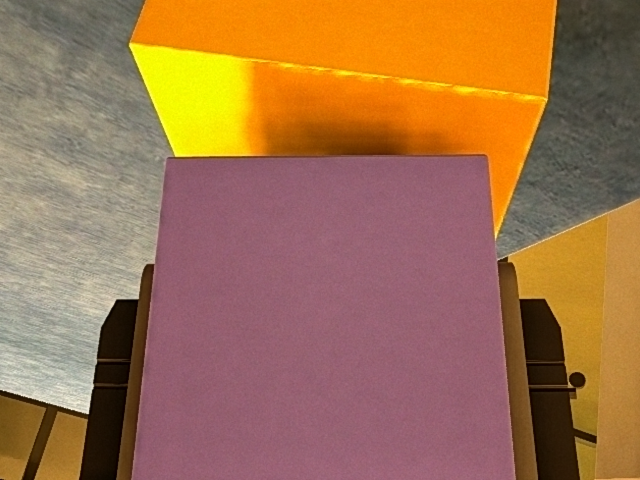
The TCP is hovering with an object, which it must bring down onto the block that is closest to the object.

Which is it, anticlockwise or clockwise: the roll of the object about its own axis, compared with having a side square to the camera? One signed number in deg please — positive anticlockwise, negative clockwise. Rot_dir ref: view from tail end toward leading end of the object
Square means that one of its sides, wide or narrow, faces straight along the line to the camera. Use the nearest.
2
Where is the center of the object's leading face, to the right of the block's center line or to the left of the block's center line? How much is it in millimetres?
1 mm right
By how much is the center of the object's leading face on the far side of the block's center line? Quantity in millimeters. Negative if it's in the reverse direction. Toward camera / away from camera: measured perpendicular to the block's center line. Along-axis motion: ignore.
-9
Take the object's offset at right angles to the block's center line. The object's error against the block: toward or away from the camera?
Toward
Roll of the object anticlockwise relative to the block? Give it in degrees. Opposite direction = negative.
-1
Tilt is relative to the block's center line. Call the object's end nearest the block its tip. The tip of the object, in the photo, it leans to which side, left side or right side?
left
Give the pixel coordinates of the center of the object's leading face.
[329, 222]
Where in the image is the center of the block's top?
[336, 178]
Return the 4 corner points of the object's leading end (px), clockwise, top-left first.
[165, 155], [488, 152], [450, 271], [217, 271]
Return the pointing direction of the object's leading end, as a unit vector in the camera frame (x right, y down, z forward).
[0.01, -0.92, 0.40]
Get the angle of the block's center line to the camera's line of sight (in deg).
61
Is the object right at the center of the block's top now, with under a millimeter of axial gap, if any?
No
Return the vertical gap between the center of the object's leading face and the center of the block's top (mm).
14
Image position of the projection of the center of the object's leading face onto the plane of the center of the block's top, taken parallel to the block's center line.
[344, 155]
